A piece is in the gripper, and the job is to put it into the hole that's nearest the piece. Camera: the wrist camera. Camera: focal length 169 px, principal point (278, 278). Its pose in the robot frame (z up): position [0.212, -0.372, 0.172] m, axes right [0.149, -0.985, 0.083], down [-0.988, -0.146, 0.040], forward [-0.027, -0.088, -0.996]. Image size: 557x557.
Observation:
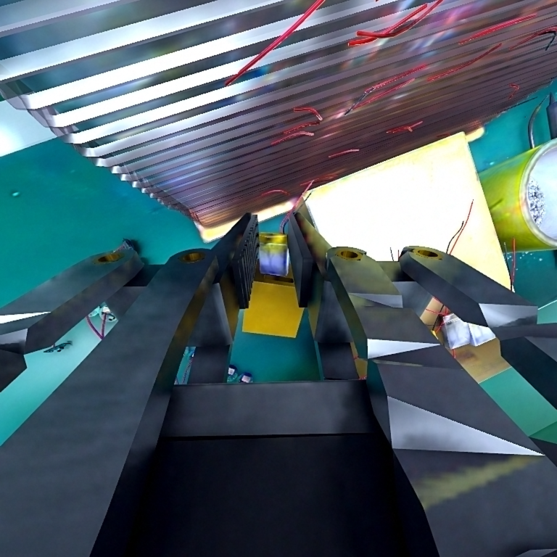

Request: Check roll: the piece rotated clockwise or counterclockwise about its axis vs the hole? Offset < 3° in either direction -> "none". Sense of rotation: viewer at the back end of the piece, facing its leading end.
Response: clockwise
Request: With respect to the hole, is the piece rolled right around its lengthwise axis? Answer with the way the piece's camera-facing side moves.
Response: no
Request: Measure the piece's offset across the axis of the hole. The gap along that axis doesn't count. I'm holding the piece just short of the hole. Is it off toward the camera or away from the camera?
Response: It's off away from the camera.
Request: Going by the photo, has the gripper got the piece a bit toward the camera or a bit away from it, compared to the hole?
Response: A bit away from the camera, 3.2 mm.
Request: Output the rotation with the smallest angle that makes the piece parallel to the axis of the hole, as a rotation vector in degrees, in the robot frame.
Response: [4, 1, -9]
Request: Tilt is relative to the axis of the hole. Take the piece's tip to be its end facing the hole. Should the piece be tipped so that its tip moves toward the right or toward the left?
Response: Its tip should move toward the left.
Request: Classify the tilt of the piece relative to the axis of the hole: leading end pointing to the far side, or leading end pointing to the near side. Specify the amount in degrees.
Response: 2° to the far side
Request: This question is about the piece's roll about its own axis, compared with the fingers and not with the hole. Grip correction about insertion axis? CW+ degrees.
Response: -15°
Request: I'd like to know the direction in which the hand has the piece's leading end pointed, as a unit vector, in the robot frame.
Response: [-0.88, -0.18, -0.44]
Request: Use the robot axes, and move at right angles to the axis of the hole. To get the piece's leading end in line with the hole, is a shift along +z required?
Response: yes
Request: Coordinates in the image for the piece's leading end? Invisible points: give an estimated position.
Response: (274, 273)
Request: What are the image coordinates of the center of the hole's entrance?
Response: (278, 278)
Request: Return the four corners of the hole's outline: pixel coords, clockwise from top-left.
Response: (264, 274), (293, 278), (293, 283), (263, 278)
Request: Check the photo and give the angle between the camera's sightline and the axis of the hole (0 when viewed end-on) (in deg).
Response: 63
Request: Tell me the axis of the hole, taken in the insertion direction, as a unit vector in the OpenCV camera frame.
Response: [-0.17, 0.88, 0.45]
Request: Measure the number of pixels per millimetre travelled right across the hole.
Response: 1.4
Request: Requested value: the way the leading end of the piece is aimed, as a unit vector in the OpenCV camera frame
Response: [0.01, 0.88, 0.48]
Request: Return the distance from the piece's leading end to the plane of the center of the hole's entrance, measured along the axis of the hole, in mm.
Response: 1.7
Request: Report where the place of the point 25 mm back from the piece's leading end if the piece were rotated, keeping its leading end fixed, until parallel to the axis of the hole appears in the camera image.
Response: (280, 239)
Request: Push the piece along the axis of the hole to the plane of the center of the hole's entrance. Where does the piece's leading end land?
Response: (273, 275)
